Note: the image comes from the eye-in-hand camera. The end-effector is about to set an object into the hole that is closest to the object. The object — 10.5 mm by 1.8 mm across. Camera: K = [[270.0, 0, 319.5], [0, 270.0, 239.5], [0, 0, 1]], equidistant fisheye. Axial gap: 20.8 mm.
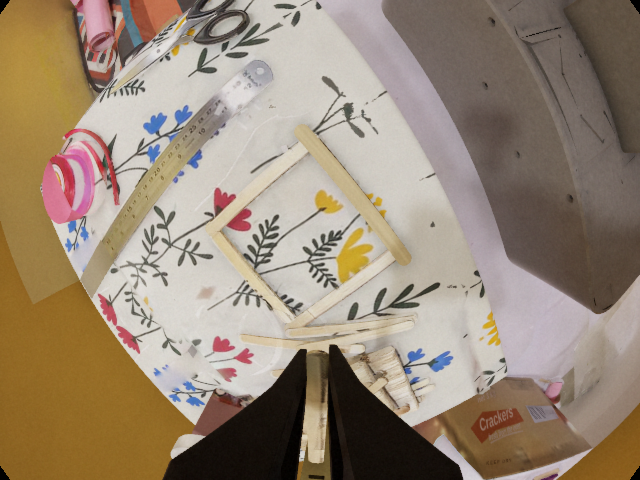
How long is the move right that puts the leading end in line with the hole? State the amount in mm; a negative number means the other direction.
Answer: -0.2

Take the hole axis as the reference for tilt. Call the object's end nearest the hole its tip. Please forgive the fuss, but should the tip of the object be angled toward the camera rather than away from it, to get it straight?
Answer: Yes

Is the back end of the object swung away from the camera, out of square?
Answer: No

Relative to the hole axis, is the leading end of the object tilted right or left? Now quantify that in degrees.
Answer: left, 0.8 degrees

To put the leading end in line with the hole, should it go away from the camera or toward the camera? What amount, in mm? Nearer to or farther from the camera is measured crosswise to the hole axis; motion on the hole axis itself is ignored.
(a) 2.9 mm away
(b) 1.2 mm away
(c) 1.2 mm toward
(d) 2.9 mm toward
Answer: d

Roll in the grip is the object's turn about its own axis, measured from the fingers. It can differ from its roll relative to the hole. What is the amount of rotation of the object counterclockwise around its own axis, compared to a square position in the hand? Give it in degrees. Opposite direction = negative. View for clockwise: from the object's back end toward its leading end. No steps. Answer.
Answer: -2.8

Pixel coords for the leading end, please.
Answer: [316, 462]

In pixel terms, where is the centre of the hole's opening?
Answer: [316, 477]

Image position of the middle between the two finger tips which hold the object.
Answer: [317, 357]

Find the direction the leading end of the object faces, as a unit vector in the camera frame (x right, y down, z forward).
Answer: [-0.02, 0.93, 0.37]

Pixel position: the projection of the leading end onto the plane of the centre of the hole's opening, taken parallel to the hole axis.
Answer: [316, 474]
